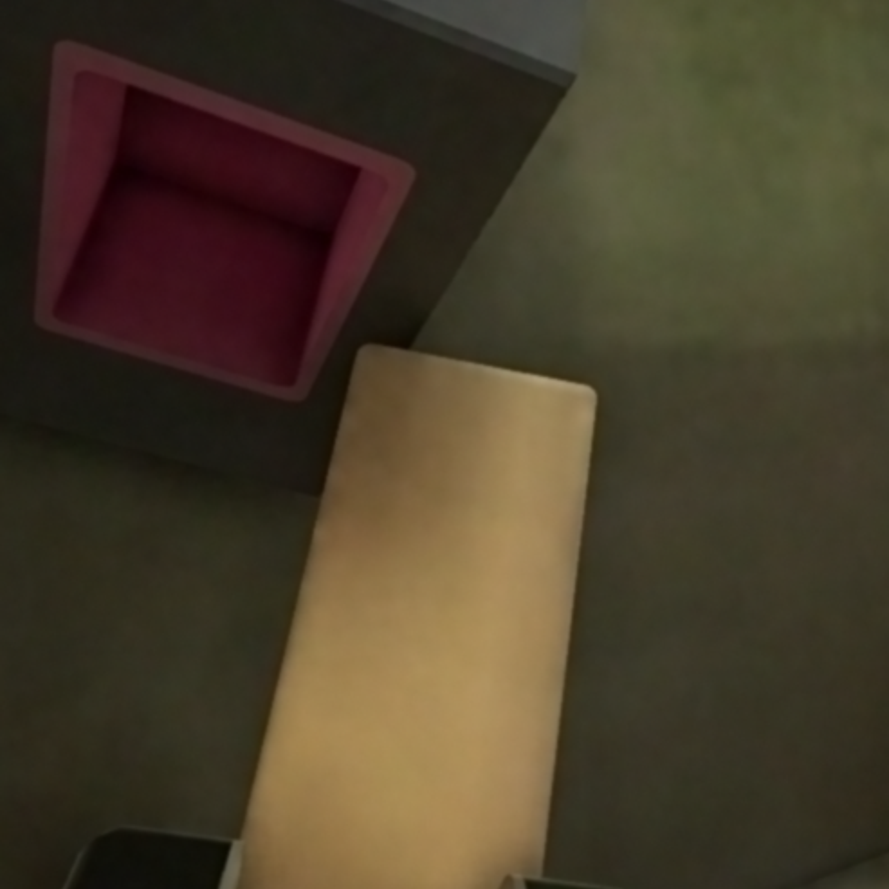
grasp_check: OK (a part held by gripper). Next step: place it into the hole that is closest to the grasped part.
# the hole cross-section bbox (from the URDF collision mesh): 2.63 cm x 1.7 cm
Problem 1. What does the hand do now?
Tilt the part's back end 2.4° to the near side, pivoting on its leading end. Roll it 10.8° clockwise, as seen from its back end. Shift the part 18.8 mm left and 11.9 mm to the near side. Then push it straight in.
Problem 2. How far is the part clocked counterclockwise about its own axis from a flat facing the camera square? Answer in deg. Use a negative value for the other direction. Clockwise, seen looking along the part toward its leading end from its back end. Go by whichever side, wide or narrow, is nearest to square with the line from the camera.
-3.9
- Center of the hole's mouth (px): [203, 256]
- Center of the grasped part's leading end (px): [455, 441]
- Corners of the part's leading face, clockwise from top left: [359, 335], [601, 380], [528, 522], [340, 489]
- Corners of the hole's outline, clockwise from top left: [75, 65], [393, 176], [293, 390], [50, 320]
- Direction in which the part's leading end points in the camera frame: [0.10, -0.86, 0.51]
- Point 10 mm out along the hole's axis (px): [156, 395]
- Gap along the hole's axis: 2.4 mm
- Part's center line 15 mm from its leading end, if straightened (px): [422, 645]
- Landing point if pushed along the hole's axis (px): [460, 413]
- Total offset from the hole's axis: 22.3 mm
